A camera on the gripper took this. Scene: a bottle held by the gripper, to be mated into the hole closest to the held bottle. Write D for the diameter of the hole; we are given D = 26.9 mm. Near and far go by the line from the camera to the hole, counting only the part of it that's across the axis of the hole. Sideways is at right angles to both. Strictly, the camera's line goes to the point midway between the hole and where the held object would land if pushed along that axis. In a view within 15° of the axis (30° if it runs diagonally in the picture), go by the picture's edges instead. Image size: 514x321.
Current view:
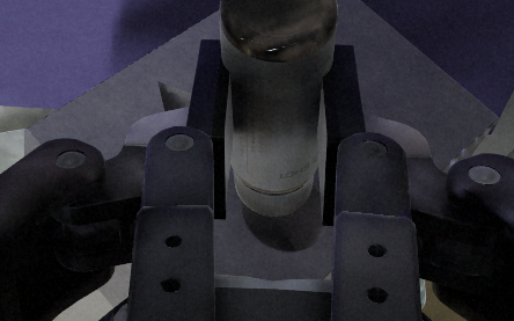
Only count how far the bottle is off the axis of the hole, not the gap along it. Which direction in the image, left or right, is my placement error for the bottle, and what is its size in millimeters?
Left, 6.4 mm

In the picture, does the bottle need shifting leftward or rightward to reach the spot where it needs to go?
It needs shifting rightward.

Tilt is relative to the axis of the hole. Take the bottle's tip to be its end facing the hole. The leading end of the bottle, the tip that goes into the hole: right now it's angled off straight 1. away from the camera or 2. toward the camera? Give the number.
1

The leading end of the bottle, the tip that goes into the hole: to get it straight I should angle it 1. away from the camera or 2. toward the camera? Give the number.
2

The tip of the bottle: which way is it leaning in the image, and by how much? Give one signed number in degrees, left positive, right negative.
-9.9°

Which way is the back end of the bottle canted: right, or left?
It's canted left.

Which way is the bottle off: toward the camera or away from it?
Toward the camera, 12.4 mm.

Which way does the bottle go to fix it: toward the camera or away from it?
Away from the camera, 12.4 mm.

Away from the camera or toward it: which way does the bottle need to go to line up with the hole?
away
